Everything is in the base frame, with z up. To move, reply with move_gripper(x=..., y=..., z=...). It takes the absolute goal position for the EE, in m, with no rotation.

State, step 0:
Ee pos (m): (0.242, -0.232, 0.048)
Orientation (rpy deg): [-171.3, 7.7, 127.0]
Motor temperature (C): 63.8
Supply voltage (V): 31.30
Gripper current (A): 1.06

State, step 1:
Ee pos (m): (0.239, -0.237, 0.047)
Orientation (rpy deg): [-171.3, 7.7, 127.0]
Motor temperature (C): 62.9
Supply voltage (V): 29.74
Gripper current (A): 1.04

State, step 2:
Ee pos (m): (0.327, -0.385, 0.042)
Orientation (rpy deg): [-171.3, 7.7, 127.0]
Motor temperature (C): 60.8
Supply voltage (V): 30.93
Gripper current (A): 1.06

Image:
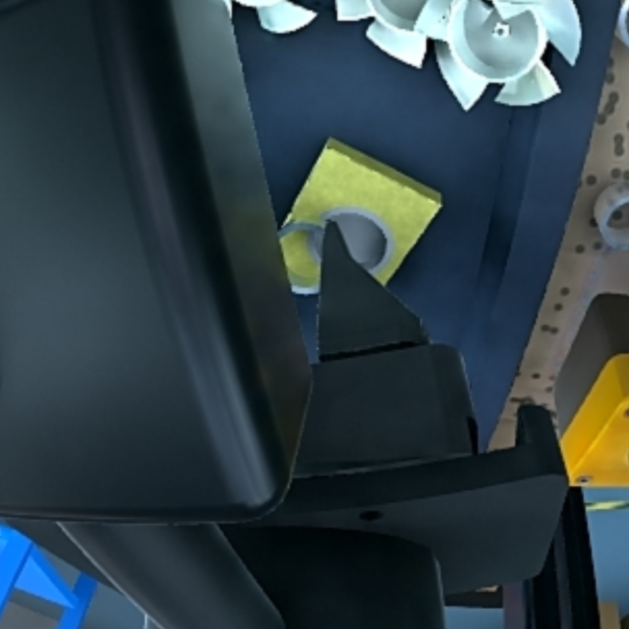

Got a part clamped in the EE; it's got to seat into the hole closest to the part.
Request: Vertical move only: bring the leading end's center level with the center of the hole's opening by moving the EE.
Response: move_gripper(x=0.327, y=-0.385, z=0.034)

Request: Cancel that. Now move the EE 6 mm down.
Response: move_gripper(x=0.327, y=-0.385, z=0.036)

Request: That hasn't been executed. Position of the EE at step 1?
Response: (0.239, -0.237, 0.047)

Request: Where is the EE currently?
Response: (0.327, -0.385, 0.042)
